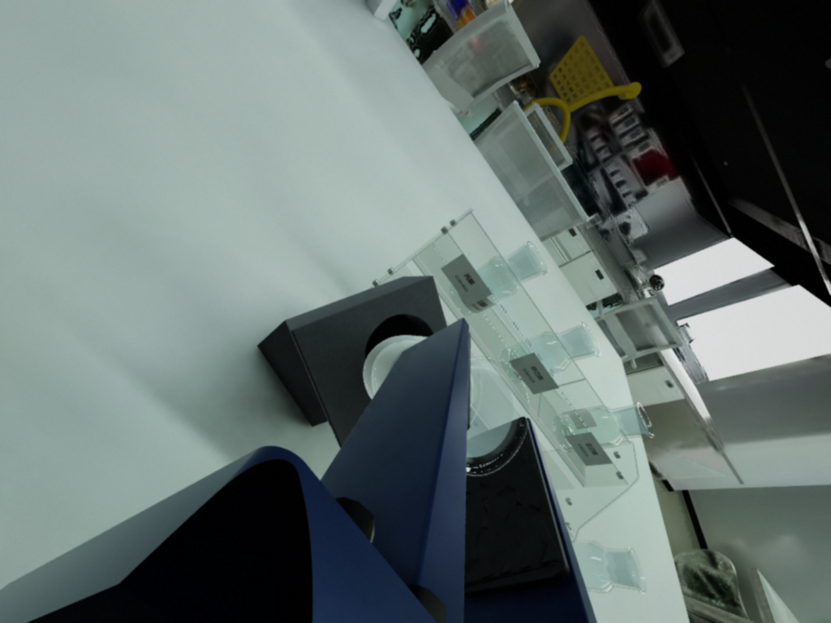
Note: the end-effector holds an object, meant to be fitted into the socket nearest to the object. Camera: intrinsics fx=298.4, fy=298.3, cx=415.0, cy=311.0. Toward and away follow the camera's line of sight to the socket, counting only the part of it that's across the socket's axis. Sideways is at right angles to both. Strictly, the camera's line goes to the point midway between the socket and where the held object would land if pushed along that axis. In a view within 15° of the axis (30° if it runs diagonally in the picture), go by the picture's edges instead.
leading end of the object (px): [399, 372]
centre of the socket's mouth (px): [402, 353]
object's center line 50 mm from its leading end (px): [432, 389]
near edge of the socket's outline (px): [371, 333]
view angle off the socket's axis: 28 degrees
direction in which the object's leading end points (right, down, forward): [-0.33, 0.05, 0.94]
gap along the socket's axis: 5.7 mm
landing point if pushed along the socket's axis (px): [396, 370]
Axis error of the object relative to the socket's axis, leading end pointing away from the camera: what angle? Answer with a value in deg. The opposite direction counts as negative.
11
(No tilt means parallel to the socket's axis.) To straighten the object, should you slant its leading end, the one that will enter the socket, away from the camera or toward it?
toward
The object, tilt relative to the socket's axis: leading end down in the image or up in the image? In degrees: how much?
down, 3 degrees
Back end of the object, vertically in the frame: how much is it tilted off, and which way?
3°, up
